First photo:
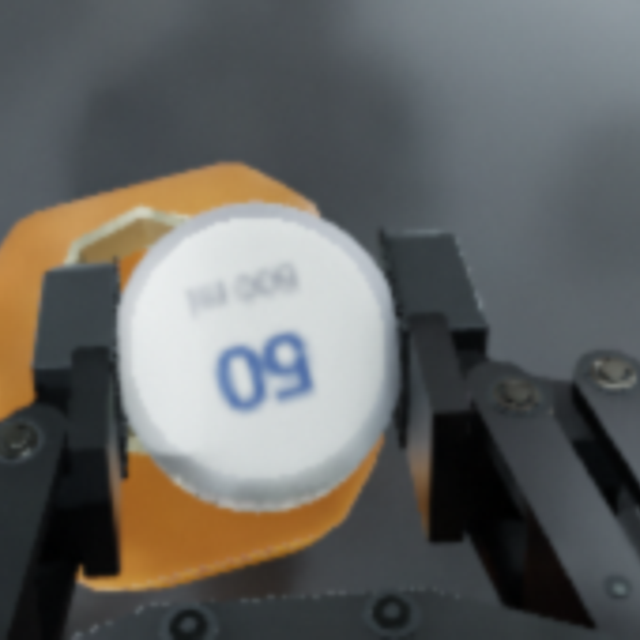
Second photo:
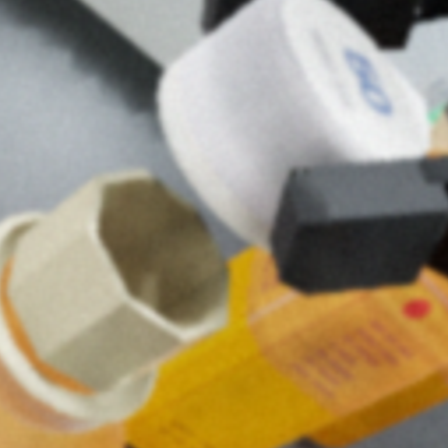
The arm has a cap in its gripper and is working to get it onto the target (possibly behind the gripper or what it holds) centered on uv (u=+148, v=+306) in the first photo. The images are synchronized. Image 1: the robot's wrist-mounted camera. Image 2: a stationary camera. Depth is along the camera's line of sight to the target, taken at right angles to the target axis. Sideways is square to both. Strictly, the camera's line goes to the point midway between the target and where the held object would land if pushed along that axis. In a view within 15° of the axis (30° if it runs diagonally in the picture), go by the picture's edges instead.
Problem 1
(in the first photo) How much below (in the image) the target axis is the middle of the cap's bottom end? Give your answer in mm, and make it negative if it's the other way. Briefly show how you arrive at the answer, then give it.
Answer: Leading end at (256, 370), target at (148, 306)
Gap along the axis ≈ 9.4 mm
Pushed straight on, it lands at (256, 379)
Its miss has a component of 73.7 px down in the image
Scale that way ≈ 7.98 px/mm
Offset = 73.7 / 7.98 = 9.2 mm
So: +9.2

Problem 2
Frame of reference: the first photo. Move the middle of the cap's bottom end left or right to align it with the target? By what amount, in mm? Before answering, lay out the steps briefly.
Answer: Leading end at (256, 370), target at (148, 306)
Gap along the axis ≈ 9.4 mm
Pushed straight on, it lands at (256, 379)
Its miss has a component of 107.4 px right
Scale that way ≈ 7.8 px/mm
Offset = 107.4 / 7.8 = 13.8 mm
So: 13.8 mm left

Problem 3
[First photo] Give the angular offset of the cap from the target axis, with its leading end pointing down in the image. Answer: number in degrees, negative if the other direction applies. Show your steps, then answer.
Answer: Leading end at (256, 370)
20 mm back along its center line: (257, 344)
If it were straight, that would be at (256, 345)
The difference has a component of 1.5 px up in the image
At about 9.44 px/mm, that's 1.5 / 9.44 = 0.2 mm
Its back end leans asin(0.2 / 20) = 1° that way, so its leading end points down in the image
So: +1
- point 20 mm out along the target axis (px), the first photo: (137, 277)
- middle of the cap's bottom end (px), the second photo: (243, 156)
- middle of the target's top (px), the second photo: (163, 251)
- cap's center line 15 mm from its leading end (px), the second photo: (323, 99)
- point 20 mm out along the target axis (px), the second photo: (274, 175)
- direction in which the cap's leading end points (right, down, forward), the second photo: [-0.66, 0.35, 0.67]
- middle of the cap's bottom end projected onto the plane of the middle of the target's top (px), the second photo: (196, 189)

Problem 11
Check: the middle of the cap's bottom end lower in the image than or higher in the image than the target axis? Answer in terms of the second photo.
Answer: higher

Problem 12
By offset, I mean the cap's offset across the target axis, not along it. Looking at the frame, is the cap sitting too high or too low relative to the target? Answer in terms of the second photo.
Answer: Too high
